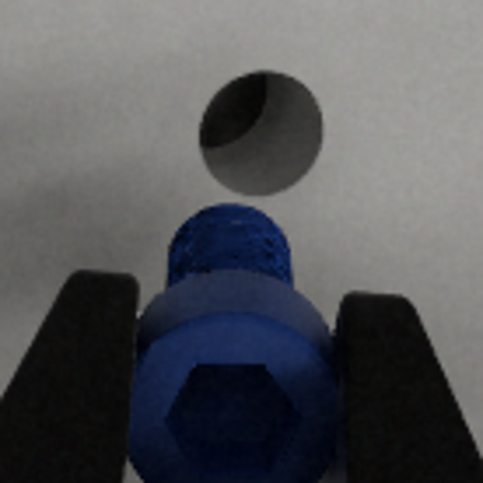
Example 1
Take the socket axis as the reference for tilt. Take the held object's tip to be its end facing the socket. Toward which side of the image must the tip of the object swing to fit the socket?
Left
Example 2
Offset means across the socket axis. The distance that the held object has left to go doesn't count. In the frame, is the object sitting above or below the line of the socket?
Below
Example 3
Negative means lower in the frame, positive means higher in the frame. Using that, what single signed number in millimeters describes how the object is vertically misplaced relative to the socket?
-5.9 mm
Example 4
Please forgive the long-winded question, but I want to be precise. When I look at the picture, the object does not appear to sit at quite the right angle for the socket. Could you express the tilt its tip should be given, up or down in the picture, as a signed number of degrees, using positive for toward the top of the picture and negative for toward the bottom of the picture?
-2°
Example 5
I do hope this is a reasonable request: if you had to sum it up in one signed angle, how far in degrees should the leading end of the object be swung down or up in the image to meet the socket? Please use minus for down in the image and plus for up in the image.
-2°
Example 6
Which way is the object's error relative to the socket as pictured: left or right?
Left
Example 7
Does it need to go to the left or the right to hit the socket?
right
